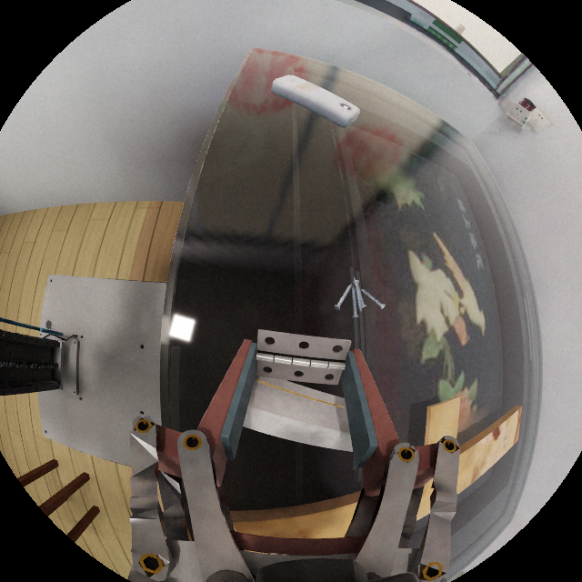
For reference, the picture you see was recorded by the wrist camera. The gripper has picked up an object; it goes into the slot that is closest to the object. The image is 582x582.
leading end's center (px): (297, 380)
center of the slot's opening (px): (303, 395)
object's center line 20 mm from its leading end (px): (302, 355)
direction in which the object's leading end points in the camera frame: [-0.11, 0.91, 0.39]
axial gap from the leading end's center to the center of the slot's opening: 9 mm
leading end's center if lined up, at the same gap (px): (309, 385)
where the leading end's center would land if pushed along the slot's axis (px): (291, 391)
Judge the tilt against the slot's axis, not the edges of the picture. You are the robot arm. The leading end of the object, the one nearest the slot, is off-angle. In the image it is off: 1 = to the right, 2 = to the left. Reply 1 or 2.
1
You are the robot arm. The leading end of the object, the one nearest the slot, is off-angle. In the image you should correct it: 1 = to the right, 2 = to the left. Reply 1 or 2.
2
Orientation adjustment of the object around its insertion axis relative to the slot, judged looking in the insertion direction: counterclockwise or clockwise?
counterclockwise
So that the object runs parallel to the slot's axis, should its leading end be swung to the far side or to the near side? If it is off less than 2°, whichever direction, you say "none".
near side
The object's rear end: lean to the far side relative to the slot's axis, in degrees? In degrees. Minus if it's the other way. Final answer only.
-16
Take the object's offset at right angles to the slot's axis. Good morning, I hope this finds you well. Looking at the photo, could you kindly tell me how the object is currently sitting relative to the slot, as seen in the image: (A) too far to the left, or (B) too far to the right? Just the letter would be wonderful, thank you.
A
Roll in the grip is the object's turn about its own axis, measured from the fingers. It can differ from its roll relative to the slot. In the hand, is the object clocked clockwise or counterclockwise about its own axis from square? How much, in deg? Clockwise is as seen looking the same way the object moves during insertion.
1° clockwise
